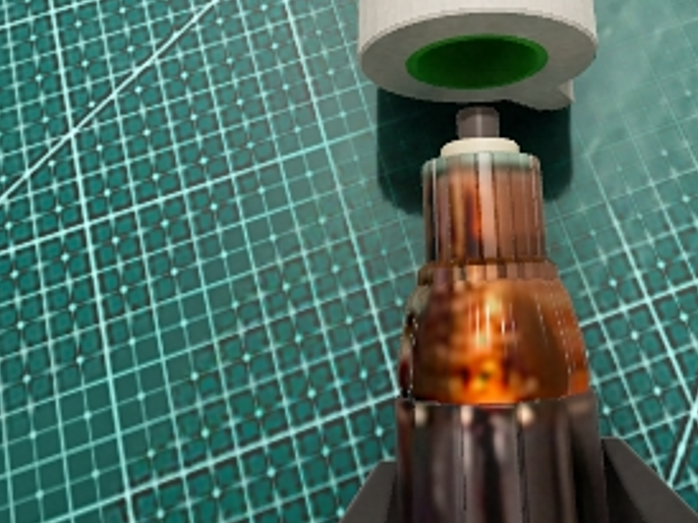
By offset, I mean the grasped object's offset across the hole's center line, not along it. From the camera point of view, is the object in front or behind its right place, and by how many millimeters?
Behind, 3 mm
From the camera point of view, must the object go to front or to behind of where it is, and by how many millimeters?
To front, 3 mm
